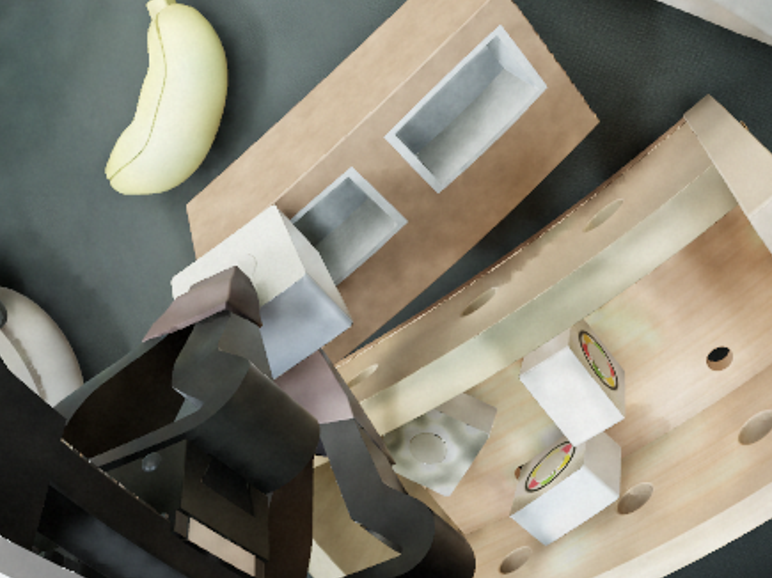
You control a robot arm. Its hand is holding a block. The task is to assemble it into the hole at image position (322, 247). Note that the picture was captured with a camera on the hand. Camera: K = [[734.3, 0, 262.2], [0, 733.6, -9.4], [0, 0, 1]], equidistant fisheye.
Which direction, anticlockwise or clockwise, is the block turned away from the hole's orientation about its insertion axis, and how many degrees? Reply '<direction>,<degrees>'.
clockwise,5
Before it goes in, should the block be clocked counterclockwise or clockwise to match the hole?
counterclockwise
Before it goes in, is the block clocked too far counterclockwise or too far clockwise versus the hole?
clockwise
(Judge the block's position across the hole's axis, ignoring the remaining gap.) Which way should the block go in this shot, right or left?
It should go right.
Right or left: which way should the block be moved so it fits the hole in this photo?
right
